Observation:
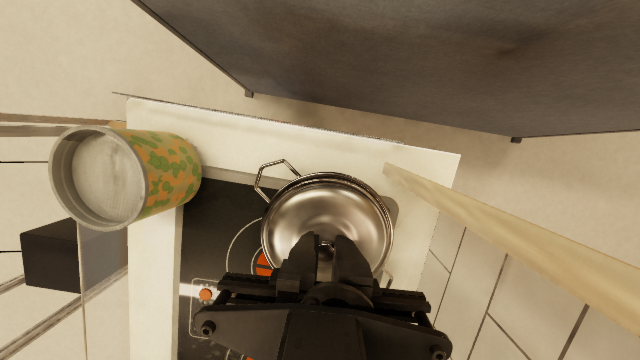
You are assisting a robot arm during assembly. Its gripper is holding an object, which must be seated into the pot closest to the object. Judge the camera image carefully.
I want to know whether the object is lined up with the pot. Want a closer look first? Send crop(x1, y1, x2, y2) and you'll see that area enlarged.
crop(220, 100, 460, 340)
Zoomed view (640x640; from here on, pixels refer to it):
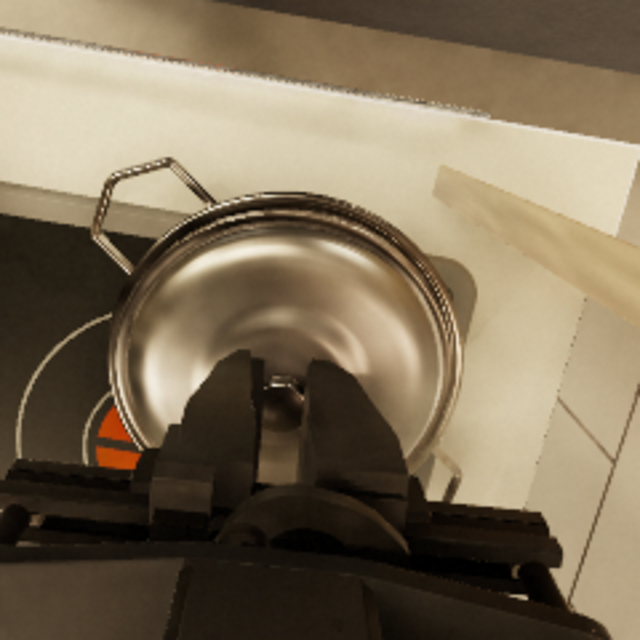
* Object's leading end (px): [281, 370]
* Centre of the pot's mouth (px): [284, 368]
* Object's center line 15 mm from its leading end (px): [280, 402]
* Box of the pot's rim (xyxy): [119, 206, 451, 513]
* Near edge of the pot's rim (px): [282, 203]
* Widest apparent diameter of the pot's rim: 333 px
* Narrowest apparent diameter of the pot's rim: 306 px
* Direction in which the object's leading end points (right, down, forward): [0.04, -0.26, 0.96]
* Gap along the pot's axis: 0.005 m
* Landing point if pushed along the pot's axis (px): [281, 362]
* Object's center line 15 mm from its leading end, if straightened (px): [282, 399]
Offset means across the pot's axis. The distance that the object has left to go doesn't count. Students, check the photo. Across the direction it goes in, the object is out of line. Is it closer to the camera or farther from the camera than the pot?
Closer
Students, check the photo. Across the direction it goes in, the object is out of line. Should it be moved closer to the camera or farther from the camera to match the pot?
Farther
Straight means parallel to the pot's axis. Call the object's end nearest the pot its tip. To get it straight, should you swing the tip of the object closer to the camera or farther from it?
farther
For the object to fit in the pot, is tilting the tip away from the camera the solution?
Yes
